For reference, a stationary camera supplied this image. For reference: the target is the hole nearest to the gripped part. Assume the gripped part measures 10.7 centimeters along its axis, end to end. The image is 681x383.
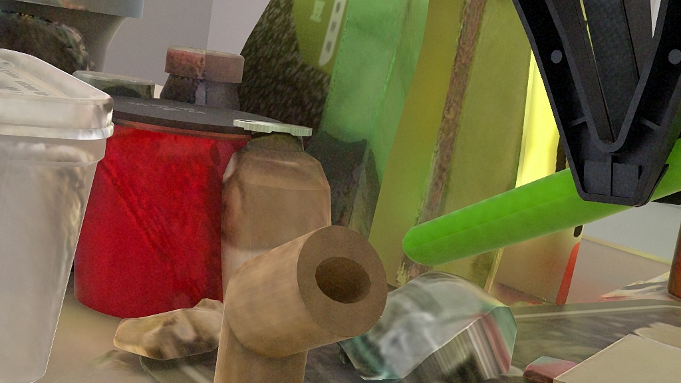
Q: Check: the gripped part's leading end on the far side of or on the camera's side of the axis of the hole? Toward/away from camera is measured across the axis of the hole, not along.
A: Far side
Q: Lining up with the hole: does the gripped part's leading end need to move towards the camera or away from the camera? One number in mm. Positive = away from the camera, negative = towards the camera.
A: -7.0
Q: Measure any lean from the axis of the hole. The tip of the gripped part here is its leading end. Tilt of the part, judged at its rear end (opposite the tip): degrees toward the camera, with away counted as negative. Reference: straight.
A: -5.5°
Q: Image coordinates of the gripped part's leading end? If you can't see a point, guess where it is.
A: (418, 248)
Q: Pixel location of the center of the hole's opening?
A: (343, 280)
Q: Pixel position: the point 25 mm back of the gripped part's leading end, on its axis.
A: (495, 223)
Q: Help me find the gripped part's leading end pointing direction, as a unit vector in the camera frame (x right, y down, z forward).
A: [-0.66, 0.28, 0.70]
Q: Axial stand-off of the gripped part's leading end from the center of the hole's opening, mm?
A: 24.1 mm
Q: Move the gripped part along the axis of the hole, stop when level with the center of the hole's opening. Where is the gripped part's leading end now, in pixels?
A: (361, 269)
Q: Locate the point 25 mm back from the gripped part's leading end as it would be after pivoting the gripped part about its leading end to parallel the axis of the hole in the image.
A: (488, 223)
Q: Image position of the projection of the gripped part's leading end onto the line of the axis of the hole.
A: (400, 259)
